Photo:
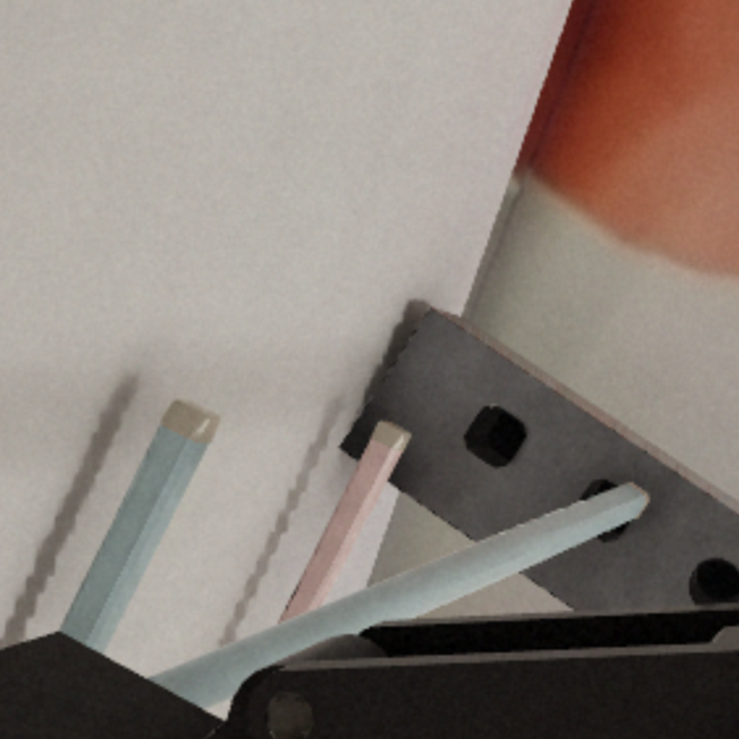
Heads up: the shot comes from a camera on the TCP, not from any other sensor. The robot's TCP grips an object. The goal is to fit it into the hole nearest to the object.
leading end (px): [632, 499]
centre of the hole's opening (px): [604, 510]
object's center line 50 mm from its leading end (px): [575, 524]
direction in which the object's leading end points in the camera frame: [0.19, -0.01, 0.98]
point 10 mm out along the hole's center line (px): [598, 513]
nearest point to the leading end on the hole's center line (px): [600, 512]
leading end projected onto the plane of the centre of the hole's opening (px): [635, 498]
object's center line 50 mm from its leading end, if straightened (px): [603, 513]
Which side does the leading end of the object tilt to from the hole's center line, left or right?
right
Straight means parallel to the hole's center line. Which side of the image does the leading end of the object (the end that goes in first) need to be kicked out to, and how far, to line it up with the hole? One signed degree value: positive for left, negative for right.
6°
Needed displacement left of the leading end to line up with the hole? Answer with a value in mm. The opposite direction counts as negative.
7
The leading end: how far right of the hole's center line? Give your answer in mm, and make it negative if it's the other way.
7
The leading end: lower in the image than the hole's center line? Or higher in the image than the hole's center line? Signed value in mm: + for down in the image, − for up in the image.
-3
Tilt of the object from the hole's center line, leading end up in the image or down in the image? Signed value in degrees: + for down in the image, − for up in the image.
-2
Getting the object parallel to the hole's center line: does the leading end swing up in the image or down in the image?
down
